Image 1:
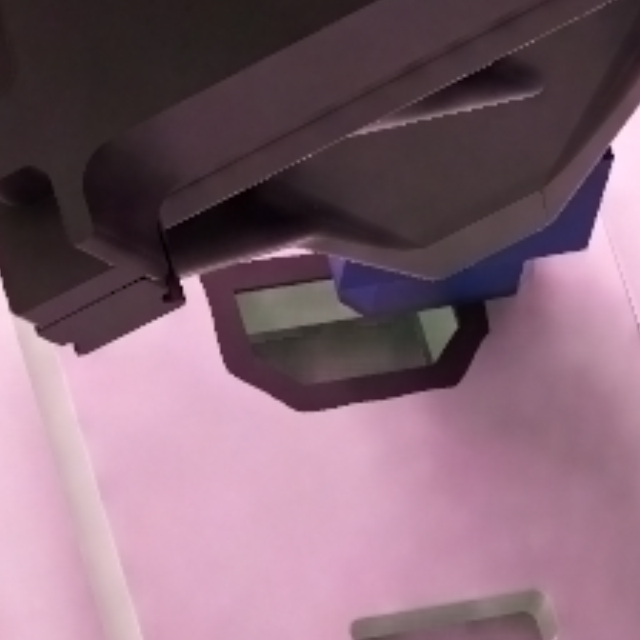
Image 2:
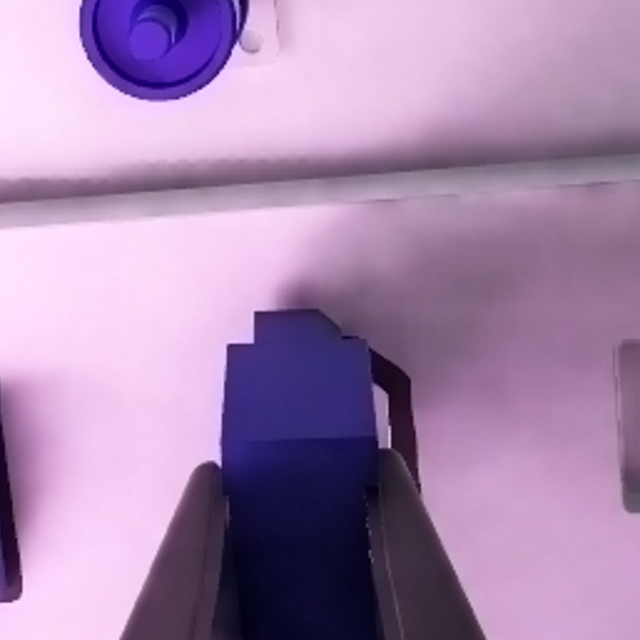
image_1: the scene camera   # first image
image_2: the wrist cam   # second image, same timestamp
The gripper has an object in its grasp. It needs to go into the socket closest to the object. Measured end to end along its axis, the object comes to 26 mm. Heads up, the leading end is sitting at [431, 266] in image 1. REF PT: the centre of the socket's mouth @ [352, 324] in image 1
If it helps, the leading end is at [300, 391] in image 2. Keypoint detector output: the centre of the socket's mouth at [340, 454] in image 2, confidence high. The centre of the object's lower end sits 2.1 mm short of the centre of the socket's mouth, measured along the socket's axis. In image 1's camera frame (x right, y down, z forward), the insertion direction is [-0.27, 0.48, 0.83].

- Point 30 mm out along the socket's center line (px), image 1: [434, 145]
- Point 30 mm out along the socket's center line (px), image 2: [349, 622]
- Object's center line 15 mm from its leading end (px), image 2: [302, 480]
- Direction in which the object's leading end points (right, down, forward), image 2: [-0.01, -0.26, 0.97]
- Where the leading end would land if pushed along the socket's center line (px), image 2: [300, 382]
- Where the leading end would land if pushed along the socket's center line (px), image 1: [425, 278]
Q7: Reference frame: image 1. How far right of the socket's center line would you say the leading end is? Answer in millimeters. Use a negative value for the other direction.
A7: +3.8
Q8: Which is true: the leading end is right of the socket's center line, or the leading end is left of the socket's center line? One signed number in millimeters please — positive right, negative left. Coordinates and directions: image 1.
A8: +3.8
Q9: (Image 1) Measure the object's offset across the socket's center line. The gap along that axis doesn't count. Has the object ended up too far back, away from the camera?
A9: Yes
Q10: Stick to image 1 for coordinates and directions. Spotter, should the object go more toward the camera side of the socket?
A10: Yes
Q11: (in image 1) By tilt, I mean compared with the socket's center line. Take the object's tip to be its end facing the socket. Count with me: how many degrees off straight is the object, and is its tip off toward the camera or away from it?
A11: 4 degrees, away from the camera.
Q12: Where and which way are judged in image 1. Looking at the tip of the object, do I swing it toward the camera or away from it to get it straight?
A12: Toward
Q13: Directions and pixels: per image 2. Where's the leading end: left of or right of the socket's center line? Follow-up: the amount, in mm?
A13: 3.6 mm left
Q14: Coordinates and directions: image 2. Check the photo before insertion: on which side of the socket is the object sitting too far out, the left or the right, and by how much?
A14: The left, 3.6 mm
